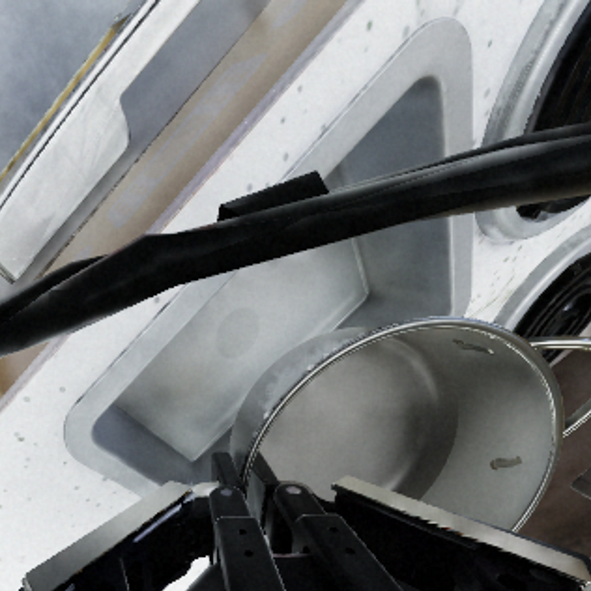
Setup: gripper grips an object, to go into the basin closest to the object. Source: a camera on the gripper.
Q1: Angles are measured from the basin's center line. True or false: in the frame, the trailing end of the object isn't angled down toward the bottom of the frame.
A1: True
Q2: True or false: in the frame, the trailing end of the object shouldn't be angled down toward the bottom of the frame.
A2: False
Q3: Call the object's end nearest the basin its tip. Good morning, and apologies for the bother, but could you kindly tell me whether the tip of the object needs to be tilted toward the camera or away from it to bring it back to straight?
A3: Toward
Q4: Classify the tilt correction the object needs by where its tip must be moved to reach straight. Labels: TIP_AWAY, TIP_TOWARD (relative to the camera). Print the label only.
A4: TIP_TOWARD
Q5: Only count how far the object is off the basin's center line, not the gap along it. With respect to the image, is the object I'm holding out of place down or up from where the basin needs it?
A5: down
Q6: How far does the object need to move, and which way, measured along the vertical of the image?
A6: 18.2 mm toward the top
